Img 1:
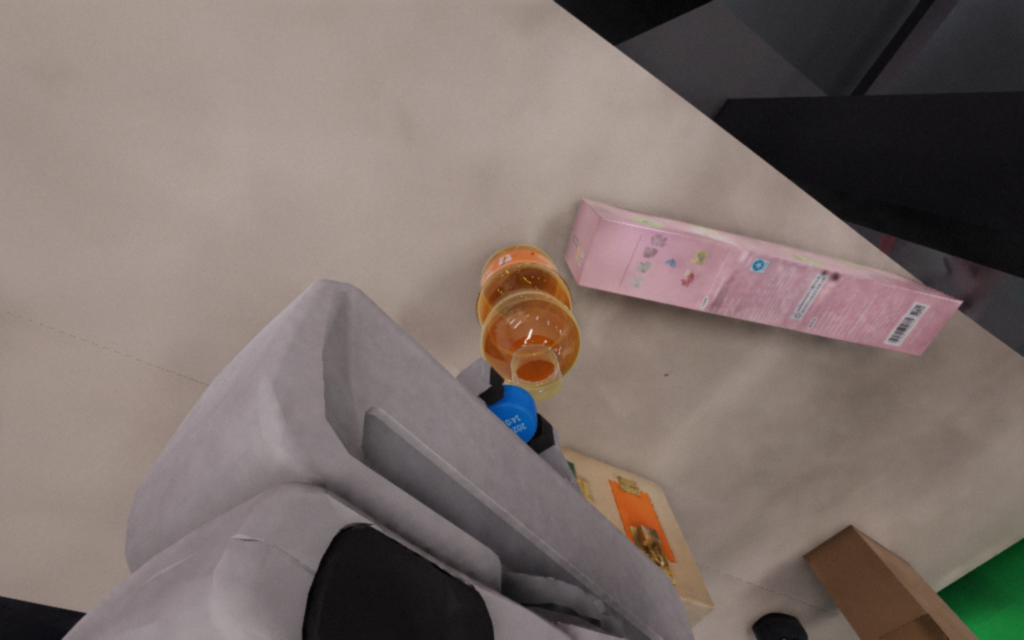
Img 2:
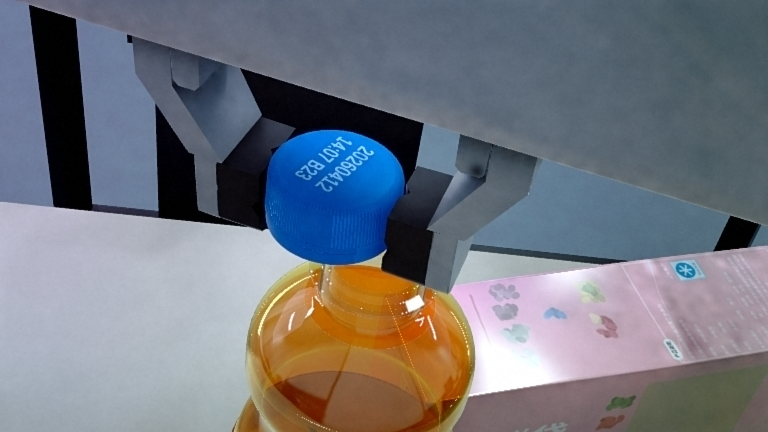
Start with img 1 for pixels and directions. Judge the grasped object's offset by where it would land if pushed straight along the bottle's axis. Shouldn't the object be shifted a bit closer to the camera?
Yes
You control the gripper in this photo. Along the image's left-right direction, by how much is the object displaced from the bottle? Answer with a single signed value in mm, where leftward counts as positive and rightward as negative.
+16.7 mm
